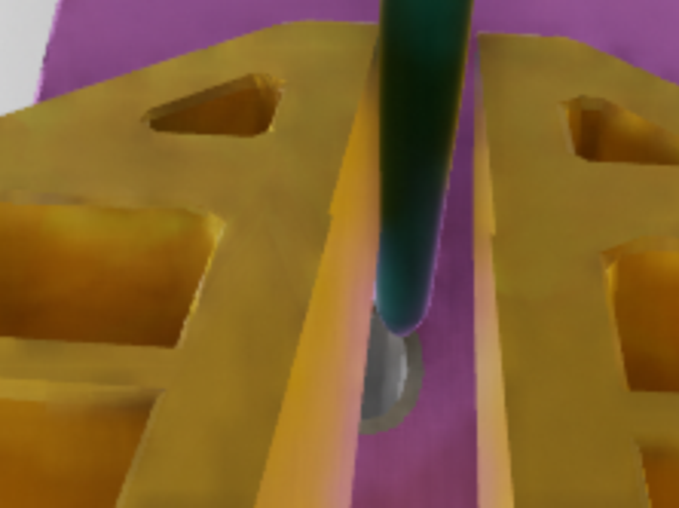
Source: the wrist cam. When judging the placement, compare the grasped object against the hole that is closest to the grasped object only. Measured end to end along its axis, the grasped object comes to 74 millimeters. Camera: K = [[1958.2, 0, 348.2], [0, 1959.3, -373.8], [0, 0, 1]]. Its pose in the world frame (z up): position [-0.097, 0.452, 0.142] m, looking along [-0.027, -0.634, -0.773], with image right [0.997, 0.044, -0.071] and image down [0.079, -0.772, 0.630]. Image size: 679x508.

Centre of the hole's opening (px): (333, 360)
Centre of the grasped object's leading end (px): (400, 325)
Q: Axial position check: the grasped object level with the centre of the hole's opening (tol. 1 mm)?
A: No
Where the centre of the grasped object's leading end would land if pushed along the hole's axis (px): (391, 400)
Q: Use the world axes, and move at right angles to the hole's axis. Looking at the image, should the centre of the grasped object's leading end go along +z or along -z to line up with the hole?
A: -z
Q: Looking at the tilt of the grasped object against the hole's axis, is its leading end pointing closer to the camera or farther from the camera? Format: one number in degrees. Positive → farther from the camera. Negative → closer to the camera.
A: 2
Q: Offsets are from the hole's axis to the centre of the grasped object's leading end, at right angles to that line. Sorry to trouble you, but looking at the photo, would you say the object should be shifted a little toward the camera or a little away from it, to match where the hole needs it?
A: away
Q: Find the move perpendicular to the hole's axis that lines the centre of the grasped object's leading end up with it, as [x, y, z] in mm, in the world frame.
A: [-3.7, 0.0, -2.2]
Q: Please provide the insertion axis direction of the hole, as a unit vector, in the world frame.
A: [0.00, -1.00, 0.00]
